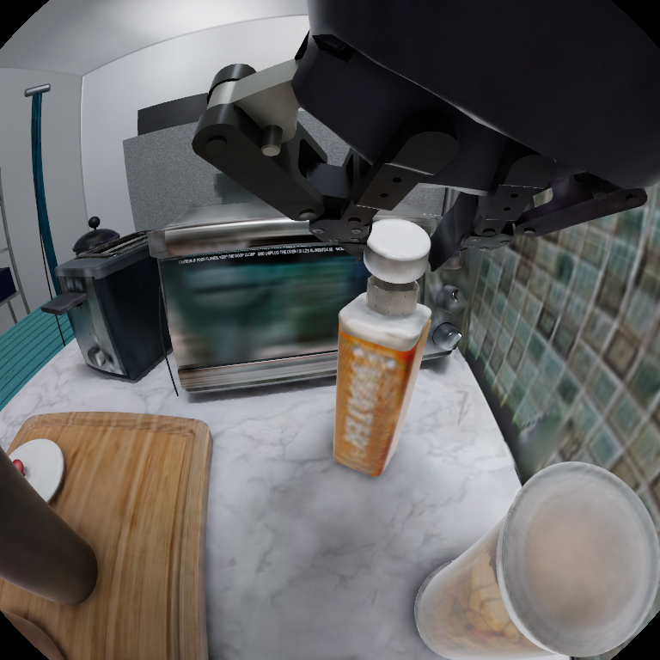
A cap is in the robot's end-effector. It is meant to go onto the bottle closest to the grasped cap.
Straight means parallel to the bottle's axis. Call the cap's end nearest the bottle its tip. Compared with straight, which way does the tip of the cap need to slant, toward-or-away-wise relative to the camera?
Toward the camera
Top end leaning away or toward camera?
toward
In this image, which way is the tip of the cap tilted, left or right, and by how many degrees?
Left, 3 degrees
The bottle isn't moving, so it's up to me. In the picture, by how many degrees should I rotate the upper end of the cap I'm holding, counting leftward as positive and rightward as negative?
3°
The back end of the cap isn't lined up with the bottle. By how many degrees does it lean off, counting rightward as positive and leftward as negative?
+3°
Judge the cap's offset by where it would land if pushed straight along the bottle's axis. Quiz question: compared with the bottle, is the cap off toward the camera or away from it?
Toward it
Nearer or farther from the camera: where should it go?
farther
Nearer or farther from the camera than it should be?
nearer
